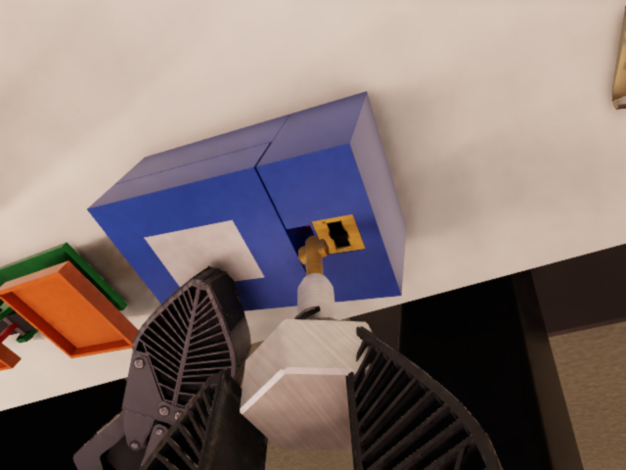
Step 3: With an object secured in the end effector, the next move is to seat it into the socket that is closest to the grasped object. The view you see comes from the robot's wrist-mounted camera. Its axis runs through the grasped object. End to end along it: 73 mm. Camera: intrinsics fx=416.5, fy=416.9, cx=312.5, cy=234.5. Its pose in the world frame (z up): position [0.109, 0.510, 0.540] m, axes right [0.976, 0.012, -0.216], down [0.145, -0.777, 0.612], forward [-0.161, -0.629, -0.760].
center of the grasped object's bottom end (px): [312, 238]
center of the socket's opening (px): [338, 235]
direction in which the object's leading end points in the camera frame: [-0.03, -0.60, 0.80]
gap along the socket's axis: 9.7 mm
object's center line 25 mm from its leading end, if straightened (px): [297, 283]
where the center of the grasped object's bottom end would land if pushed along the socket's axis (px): [318, 223]
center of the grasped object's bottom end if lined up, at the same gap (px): [334, 250]
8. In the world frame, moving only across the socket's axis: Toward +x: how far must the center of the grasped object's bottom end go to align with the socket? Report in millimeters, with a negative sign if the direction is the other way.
+8.7
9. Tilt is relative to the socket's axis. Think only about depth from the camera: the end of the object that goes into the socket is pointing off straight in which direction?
Away from the camera
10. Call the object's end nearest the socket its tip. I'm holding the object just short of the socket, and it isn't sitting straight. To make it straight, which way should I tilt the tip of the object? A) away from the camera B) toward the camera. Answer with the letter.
B
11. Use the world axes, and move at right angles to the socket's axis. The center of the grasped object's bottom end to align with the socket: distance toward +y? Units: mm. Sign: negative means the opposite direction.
-4.8
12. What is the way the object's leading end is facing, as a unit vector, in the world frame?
[-0.25, -0.04, -0.97]
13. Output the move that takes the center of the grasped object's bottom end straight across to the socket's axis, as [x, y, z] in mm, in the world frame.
[8.7, -4.8, 0.0]
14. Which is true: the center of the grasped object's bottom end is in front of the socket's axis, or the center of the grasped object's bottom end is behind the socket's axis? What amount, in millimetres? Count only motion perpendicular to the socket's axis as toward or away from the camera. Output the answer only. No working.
2.9 mm in front
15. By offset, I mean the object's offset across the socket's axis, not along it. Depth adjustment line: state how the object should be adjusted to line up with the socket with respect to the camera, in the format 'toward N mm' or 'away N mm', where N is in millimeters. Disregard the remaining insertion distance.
away 2.9 mm
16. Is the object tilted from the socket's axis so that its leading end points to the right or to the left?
left
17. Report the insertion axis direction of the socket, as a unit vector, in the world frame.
[0.00, 0.00, -1.00]
